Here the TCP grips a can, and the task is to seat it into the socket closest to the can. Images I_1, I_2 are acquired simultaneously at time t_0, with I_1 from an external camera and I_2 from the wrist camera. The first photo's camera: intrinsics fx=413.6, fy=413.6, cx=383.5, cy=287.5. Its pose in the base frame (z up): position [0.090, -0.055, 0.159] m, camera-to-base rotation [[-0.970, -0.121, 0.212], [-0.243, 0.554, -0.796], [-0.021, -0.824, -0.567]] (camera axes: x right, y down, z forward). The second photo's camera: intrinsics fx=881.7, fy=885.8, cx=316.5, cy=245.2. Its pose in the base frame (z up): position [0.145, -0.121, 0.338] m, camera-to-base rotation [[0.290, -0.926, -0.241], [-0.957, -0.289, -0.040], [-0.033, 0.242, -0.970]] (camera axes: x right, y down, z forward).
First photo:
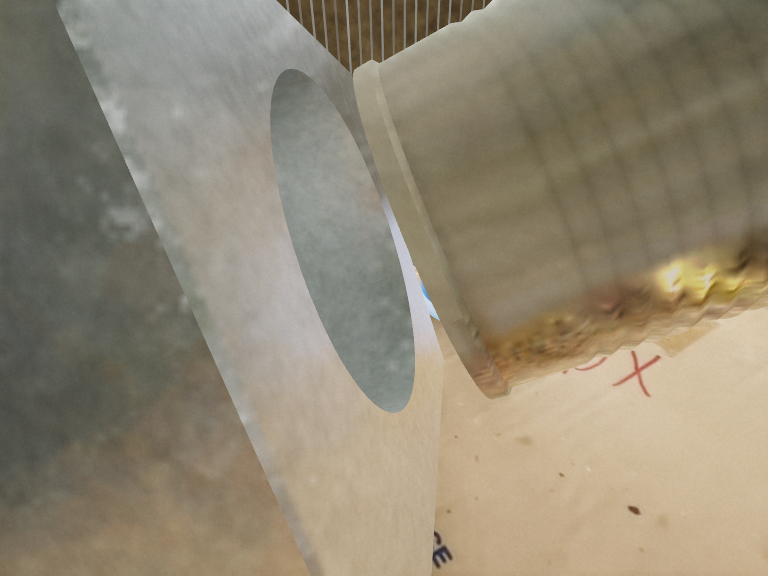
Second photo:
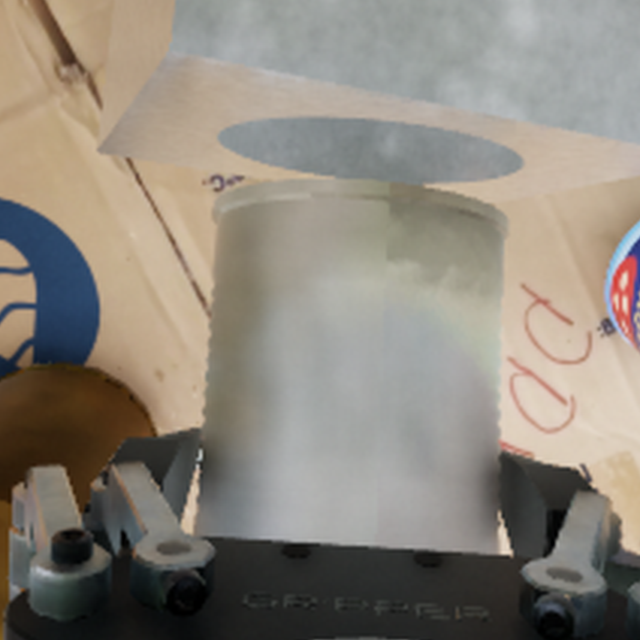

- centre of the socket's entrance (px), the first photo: (363, 242)
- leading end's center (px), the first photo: (433, 234)
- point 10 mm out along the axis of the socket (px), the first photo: (403, 229)
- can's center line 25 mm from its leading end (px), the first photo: (544, 186)
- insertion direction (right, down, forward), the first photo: [-0.93, 0.27, 0.23]
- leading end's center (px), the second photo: (359, 218)
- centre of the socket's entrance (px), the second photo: (368, 155)
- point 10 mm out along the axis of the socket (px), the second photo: (365, 193)
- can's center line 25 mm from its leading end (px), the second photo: (353, 315)
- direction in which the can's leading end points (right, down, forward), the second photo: [0.07, -0.98, 0.20]
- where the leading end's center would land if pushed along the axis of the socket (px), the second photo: (365, 157)
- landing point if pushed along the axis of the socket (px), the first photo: (367, 255)

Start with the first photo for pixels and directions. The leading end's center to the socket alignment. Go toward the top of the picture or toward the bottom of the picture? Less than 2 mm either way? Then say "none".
up

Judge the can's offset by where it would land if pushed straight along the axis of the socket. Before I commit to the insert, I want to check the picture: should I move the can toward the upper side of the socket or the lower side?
Move it toward the upper side in the picture.

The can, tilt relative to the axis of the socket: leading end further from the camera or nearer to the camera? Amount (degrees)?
1° further

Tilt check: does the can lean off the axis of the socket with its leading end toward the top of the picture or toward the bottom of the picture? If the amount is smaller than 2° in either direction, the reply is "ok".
down

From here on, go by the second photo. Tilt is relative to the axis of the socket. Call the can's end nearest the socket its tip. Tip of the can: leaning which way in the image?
Left

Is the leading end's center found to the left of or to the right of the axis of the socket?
left

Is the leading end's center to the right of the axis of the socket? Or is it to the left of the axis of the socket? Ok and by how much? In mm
0.9 mm left
